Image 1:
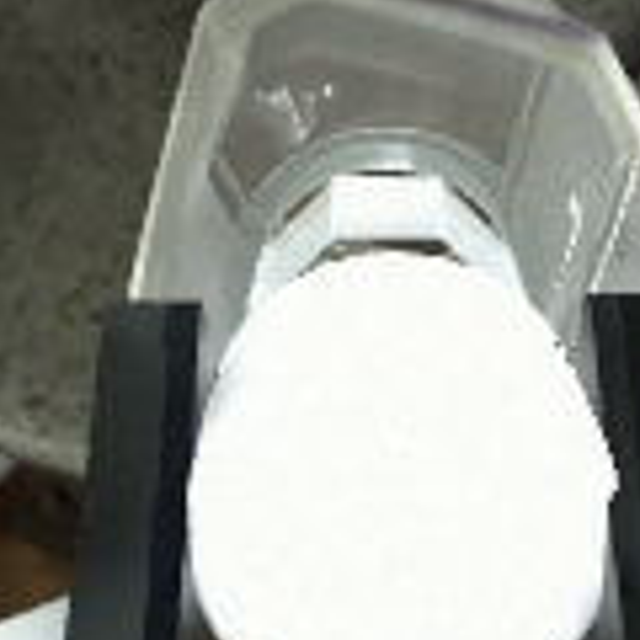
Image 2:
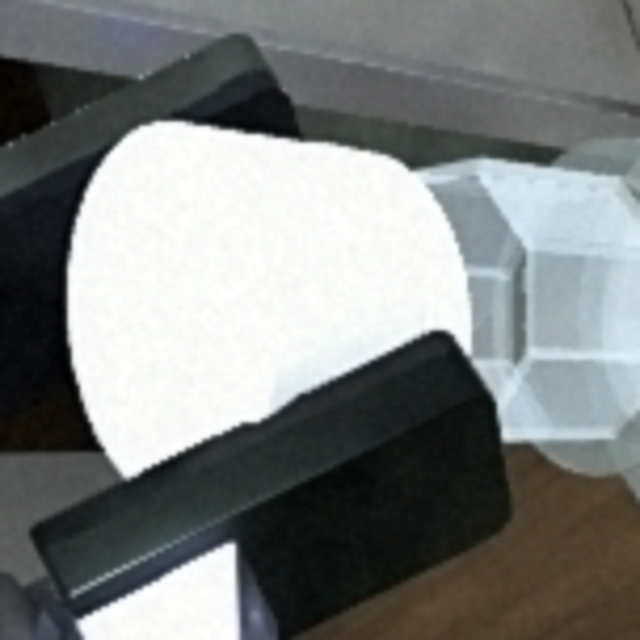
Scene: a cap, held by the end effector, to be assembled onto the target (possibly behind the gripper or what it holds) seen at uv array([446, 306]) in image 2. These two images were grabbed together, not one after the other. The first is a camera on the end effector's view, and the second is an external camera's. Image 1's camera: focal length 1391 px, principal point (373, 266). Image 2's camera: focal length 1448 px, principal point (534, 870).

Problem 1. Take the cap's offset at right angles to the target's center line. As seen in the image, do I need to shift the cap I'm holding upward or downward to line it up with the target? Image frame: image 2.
upward

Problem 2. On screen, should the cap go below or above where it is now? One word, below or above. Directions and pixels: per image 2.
above

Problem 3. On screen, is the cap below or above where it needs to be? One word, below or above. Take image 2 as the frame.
below

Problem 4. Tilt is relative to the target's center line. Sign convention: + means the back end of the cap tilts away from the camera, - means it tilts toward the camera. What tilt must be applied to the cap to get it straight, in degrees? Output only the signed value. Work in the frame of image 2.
+2.1

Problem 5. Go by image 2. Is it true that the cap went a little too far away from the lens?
Yes
